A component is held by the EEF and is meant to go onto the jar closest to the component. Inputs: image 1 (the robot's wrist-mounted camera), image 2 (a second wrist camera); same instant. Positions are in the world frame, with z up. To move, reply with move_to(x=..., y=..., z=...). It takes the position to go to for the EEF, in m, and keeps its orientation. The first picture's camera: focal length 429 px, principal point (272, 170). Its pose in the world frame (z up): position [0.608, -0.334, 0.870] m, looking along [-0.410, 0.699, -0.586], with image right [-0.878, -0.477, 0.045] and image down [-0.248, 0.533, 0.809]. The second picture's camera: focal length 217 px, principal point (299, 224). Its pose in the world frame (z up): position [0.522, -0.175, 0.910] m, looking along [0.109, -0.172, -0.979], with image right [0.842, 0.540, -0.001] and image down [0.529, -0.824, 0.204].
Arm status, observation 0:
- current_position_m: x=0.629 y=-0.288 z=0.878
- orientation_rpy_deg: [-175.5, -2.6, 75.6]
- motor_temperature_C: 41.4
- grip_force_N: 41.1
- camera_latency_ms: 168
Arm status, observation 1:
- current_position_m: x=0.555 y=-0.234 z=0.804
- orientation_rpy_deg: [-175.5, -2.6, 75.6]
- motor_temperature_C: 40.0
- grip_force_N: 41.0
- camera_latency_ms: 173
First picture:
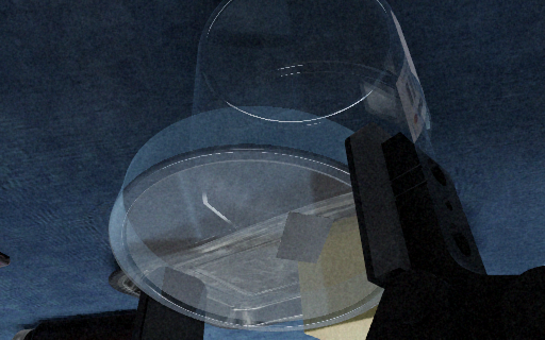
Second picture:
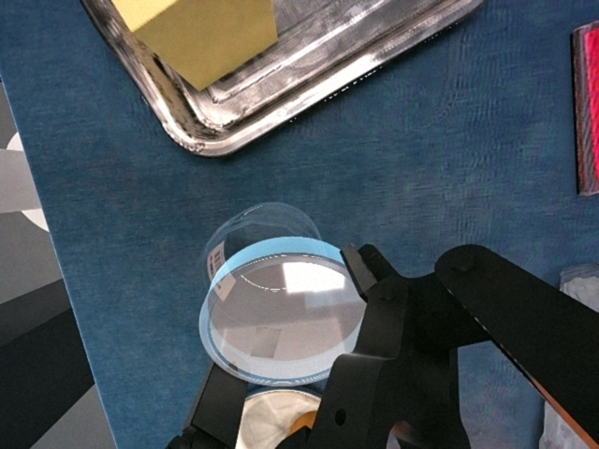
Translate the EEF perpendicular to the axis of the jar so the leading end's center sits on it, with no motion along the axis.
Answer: move_to(x=0.538, y=-0.238, z=0.804)
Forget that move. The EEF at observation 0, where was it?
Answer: x=0.629 y=-0.288 z=0.878
